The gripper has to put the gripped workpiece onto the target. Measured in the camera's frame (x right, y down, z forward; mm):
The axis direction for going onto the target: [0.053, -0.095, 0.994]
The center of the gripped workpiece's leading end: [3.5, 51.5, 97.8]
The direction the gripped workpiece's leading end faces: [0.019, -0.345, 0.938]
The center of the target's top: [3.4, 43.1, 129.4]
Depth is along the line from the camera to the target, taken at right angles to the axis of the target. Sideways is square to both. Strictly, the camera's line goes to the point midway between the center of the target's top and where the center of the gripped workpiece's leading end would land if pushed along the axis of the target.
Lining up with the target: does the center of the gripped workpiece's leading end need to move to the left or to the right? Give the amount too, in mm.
Left, 2.0 mm
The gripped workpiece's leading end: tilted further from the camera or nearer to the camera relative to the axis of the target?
Nearer
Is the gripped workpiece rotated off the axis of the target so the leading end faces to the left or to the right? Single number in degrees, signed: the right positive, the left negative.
-2
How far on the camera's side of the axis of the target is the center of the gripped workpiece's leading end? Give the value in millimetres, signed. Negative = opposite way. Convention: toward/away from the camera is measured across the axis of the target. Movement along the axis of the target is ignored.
-5.2
